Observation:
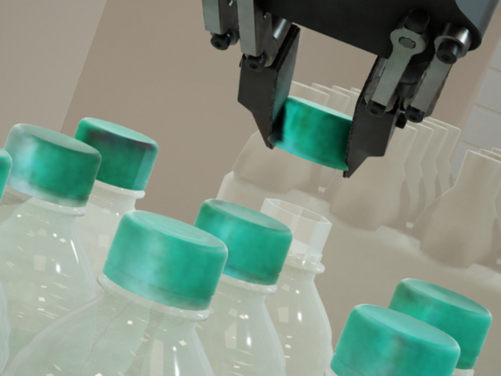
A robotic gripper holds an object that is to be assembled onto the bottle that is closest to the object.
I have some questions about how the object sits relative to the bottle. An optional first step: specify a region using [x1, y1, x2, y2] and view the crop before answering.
[190, 90, 360, 260]
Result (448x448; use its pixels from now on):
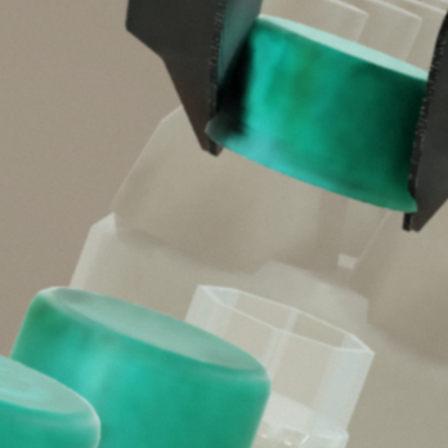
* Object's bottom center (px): (310, 173)
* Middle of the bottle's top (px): (286, 318)
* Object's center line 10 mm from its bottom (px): (336, 103)
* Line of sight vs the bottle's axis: 82 degrees
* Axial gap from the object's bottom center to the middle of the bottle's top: 19.1 mm
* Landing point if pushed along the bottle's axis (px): (260, 304)
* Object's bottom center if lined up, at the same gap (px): (336, 186)
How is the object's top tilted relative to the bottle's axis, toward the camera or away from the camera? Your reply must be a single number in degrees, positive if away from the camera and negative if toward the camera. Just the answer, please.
0
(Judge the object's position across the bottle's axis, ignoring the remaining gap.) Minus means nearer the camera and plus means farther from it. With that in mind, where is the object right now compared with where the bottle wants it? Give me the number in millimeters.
+3.9 mm
